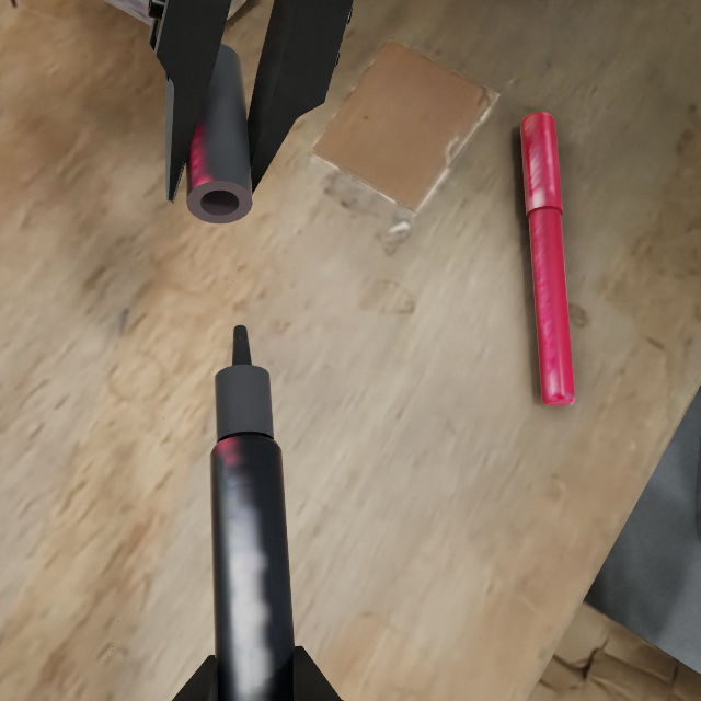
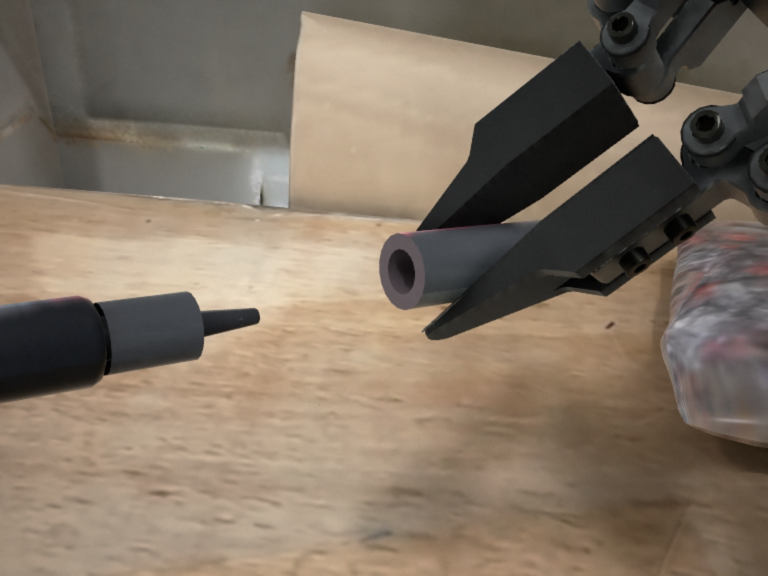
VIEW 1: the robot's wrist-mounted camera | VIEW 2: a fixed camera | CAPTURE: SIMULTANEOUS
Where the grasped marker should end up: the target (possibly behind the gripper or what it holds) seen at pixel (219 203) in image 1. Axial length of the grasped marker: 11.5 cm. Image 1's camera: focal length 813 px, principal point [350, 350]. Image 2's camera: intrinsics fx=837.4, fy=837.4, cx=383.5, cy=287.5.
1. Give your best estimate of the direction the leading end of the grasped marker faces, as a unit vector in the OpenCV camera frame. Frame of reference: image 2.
[0.82, -0.12, 0.56]
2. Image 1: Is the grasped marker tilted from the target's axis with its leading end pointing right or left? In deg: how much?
Right, 0.4°
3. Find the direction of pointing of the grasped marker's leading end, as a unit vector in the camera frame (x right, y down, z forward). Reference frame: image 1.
[-0.11, -0.87, 0.48]
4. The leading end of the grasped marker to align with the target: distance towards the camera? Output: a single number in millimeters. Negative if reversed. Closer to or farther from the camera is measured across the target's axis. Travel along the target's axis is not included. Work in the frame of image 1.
3.4
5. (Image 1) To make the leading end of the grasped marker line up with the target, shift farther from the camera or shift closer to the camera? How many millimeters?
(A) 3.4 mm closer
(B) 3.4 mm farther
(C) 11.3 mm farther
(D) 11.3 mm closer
A
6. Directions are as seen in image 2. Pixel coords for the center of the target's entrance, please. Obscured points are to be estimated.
[401, 271]
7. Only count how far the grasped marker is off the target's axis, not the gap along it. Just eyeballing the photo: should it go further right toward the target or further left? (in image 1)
It should go further left.
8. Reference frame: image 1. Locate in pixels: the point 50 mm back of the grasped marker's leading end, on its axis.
[250, 553]
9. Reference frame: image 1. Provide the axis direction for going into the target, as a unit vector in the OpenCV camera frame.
[-0.11, -0.86, 0.49]
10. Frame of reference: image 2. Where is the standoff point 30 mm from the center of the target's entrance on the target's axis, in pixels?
[265, 288]
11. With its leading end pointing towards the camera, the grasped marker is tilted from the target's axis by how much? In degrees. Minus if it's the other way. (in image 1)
0.5
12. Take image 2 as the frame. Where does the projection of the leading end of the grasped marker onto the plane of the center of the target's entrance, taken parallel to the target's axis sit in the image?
[405, 294]
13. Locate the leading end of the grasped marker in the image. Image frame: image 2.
[257, 315]
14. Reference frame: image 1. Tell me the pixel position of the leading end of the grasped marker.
[240, 327]
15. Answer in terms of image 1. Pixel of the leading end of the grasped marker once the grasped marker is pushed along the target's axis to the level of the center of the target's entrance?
[233, 211]
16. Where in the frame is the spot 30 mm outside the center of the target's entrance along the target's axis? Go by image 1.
[224, 310]
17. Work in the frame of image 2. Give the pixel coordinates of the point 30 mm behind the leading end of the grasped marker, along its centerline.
[83, 341]
